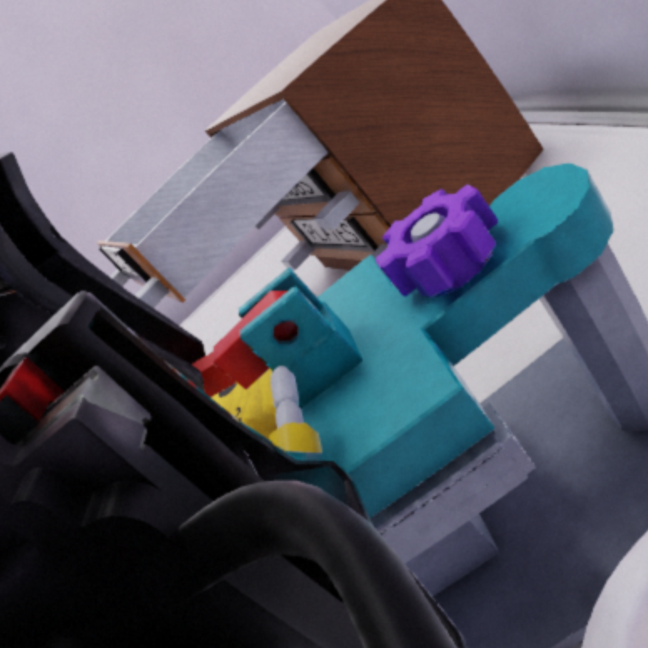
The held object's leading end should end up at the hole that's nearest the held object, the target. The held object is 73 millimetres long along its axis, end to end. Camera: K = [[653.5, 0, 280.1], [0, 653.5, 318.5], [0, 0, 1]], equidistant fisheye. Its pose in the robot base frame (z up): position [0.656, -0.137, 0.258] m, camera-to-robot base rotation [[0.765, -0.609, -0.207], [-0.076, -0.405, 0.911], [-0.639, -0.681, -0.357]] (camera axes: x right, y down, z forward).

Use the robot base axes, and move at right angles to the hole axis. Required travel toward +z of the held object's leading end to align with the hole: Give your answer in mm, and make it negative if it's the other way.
1.8

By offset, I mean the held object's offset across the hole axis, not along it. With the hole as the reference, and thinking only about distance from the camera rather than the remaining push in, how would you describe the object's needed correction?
Closer to the camera

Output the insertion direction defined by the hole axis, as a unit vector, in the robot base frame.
[0.00, 1.00, 0.01]

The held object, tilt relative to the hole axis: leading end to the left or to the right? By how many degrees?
0°

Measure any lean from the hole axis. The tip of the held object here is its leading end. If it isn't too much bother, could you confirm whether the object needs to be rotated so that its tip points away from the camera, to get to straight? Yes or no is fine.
Yes

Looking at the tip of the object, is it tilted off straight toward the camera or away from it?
Toward

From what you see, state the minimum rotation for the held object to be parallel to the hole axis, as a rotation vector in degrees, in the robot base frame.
[-8, 0, 5]

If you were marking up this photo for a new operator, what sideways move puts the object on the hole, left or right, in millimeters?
Right, 4.4 mm

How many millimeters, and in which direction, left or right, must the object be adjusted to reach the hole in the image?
4.4 mm, right

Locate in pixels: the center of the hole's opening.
(286, 334)

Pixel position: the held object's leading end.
(281, 371)

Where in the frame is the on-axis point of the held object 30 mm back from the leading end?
(291, 430)

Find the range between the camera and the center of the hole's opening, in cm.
24.3 cm

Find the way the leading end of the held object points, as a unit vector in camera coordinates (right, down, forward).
[-0.11, -0.55, 0.83]

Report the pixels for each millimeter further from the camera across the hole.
2.4

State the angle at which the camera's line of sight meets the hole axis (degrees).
26°

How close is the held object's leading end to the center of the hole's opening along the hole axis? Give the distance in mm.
18.9 mm

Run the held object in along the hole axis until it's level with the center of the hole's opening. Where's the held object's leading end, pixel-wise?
(277, 347)
